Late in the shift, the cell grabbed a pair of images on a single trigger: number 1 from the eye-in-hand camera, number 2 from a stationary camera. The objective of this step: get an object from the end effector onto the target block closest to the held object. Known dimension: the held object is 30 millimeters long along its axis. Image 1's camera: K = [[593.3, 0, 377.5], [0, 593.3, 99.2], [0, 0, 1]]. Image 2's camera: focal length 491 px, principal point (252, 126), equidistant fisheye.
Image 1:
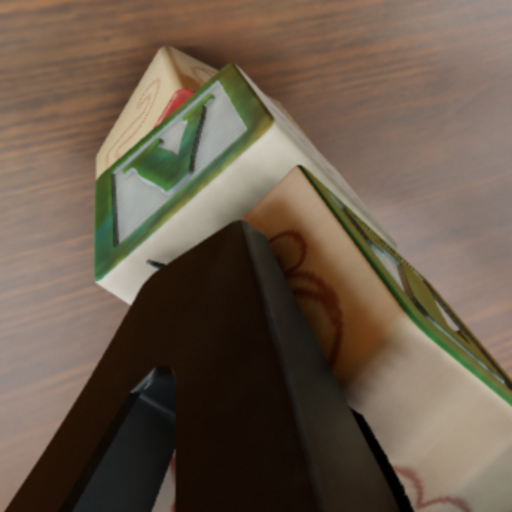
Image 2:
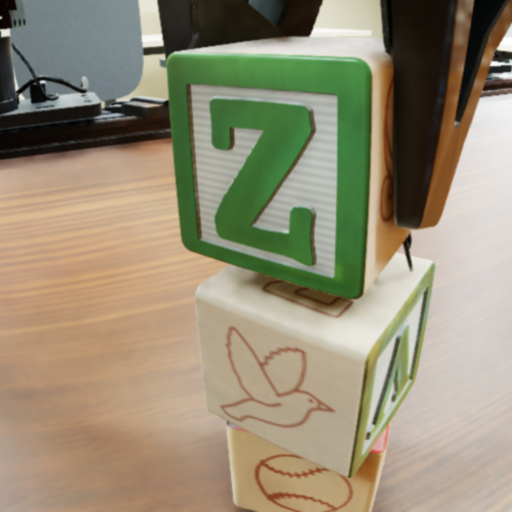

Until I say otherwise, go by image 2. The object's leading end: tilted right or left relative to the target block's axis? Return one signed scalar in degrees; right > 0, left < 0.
1

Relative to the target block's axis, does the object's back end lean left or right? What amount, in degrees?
left, 1°

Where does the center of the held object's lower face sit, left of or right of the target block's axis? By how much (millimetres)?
left, 1.8 mm

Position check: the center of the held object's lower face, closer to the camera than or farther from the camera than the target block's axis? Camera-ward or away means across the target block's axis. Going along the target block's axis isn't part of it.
farther

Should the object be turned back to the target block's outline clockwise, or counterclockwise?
clockwise

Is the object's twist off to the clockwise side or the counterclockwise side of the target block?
counterclockwise

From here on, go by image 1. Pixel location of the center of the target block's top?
(264, 267)

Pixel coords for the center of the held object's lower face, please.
(285, 309)

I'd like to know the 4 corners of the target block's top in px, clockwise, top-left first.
(90, 285), (274, 120), (403, 253), (256, 392)

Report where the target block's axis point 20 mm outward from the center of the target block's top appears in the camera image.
(309, 372)

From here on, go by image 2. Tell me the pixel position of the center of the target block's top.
(322, 274)

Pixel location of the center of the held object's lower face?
(312, 234)

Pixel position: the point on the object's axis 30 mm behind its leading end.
(311, 47)

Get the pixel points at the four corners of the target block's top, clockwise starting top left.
(191, 286), (291, 223), (437, 258), (370, 353)

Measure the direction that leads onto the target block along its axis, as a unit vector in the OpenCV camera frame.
[0.02, 0.97, 0.23]

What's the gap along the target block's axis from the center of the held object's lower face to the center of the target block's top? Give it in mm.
6.6 mm

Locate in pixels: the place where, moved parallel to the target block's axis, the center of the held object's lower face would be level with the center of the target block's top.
(311, 269)

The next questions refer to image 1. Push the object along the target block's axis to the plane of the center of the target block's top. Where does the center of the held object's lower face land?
(272, 279)
